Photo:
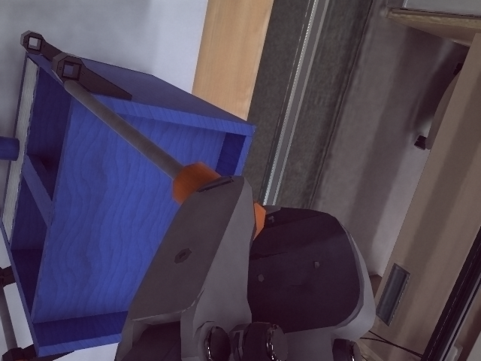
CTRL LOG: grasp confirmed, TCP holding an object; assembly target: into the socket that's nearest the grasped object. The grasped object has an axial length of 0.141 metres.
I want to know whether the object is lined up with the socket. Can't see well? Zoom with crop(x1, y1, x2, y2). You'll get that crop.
crop(20, 30, 120, 130)
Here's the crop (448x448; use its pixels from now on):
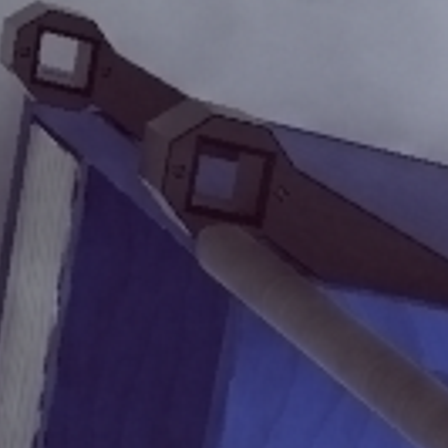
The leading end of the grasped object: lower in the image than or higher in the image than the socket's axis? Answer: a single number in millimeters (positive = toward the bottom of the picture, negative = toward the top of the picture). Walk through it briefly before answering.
Leading end at (211, 239), socket at (230, 182)
Gap along the axis ≈ 2.4 mm
Pushed straight in, it lands at (205, 235)
Its miss has a component of 49.1 px toward the bottom of the picture
Scale that way ≈ 9.03 px/mm
Offset = 49.1 / 9.03 = 5.4 mm
So: 5.4
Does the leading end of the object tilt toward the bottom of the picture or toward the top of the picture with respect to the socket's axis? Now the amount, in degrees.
5 deg up
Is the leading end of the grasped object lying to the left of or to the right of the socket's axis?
left
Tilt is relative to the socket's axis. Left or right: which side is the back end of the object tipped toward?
Right
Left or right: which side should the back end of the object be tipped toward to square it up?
Left
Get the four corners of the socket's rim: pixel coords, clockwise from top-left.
(201, 140), (271, 157), (257, 223), (188, 208)
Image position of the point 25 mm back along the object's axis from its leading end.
(298, 309)
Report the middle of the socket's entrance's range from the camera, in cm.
23.4 cm
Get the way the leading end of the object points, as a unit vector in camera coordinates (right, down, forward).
[-0.63, -0.44, 0.64]
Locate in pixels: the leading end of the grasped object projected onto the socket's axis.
(235, 186)
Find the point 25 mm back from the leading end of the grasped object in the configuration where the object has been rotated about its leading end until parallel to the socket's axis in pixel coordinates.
(272, 291)
